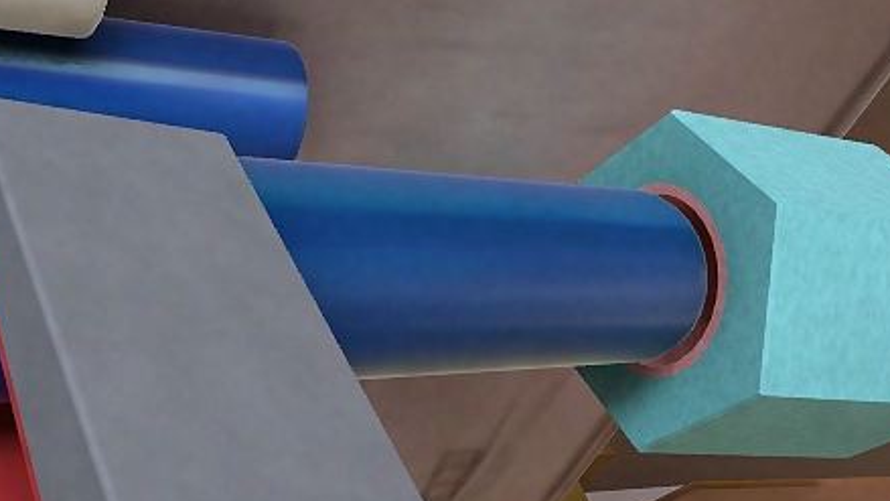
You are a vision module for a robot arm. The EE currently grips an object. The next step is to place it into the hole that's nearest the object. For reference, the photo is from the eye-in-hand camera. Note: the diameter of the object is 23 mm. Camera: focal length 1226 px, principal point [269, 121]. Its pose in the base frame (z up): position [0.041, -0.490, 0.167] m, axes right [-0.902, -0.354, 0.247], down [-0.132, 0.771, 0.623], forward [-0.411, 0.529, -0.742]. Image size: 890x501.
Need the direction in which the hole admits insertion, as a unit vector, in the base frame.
[-1.00, 0.00, 0.00]

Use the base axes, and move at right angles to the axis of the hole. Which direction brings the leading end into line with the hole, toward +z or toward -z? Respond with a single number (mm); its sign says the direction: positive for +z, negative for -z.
-1.1

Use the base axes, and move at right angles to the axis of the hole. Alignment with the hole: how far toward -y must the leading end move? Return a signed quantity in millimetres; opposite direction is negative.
-1.4

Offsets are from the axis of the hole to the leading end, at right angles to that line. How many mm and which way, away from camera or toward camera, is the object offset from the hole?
1.7 mm toward the camera.

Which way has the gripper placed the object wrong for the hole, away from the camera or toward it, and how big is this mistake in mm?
Toward the camera, 1.7 mm.

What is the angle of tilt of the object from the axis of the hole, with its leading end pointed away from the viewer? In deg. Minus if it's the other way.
+14.3

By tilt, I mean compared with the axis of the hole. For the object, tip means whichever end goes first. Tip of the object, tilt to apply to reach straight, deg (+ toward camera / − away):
14.3°

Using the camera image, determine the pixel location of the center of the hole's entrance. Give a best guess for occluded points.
[653, 279]

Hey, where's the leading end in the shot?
[633, 274]

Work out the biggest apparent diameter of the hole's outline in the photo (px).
173

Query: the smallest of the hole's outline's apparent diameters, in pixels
121

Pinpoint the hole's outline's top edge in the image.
[659, 193]

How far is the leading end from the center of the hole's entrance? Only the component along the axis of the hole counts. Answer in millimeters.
5.1 mm

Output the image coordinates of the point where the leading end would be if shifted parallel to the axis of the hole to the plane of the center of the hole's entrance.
[662, 277]

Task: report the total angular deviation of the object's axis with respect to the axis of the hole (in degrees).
14.6
